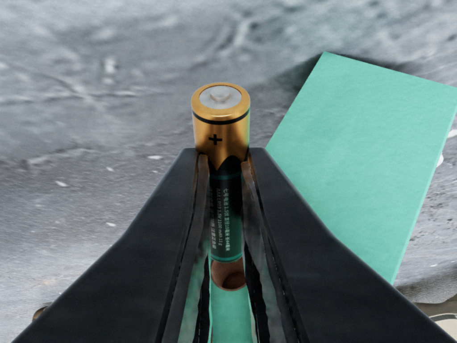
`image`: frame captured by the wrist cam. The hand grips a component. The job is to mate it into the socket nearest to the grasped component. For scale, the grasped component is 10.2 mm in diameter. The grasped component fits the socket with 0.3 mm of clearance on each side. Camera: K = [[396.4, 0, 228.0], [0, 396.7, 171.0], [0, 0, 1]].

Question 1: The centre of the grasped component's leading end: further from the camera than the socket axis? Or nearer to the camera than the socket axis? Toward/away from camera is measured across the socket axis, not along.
Further
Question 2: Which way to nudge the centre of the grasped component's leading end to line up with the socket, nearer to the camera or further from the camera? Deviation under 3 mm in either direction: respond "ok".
ok
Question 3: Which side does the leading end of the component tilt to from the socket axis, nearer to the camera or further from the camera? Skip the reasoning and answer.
Nearer
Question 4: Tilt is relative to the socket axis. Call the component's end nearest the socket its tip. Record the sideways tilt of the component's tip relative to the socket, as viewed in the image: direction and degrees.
Left, 10.7°
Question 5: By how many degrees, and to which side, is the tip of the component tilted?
10.7° to the left
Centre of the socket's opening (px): (231, 268)
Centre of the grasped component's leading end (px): (225, 247)
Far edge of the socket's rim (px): (224, 250)
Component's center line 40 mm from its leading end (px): (221, 113)
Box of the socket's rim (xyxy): [211, 249, 251, 289]
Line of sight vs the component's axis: 35.4°
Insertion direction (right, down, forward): [0.13, 0.52, 0.85]
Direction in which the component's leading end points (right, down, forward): [0.02, 0.72, 0.69]
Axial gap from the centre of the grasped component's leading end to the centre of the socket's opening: 11.1 mm
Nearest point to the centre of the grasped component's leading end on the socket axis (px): (225, 254)
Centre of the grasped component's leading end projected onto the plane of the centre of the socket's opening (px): (231, 261)
